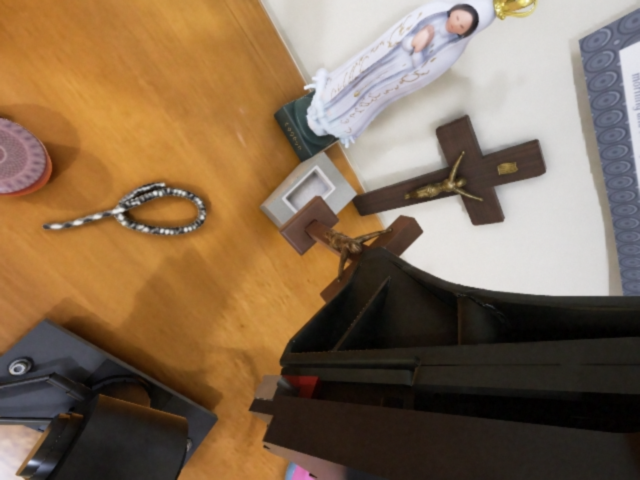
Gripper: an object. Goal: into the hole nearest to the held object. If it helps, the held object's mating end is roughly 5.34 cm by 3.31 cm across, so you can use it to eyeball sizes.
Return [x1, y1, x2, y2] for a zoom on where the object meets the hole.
[230, 130, 390, 290]
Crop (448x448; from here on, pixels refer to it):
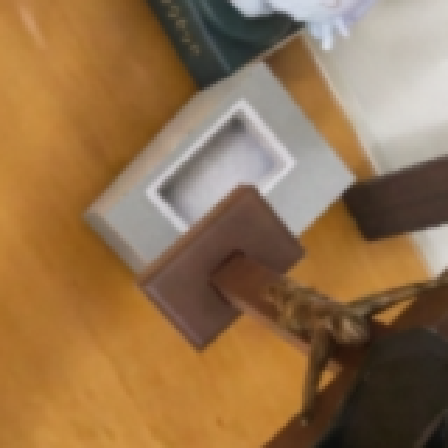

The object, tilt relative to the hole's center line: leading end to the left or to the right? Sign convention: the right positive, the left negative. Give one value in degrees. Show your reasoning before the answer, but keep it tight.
Leading end at (216, 264)
50 mm back along its center line: (259, 285)
If it were straight, that would be at (258, 288)
The difference has a component of 0.7 px to the right
At about 3.16 px/mm, that's 0.7 / 3.16 = 0.2 mm
Its tail end leans asin(0.2 / 50) = 0° that way
Final answer: 0

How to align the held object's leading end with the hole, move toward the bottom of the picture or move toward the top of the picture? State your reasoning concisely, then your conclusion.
Leading end at (216, 264), hole at (222, 177)
Gap along the axis ≈ 81.5 mm
Pushed straight in, it lands at (170, 240)
Its miss has a component of 61.7 px toward the bottom of the picture
Scale that way ≈ 2.16 px/mm
Offset = 61.7 / 2.16 = 28.6 mm
Final answer: Up

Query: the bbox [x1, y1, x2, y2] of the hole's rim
[154, 107, 287, 245]

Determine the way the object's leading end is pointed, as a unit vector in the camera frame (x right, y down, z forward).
[-0.31, -0.18, 0.93]

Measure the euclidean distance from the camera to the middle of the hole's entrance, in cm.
35.8 cm
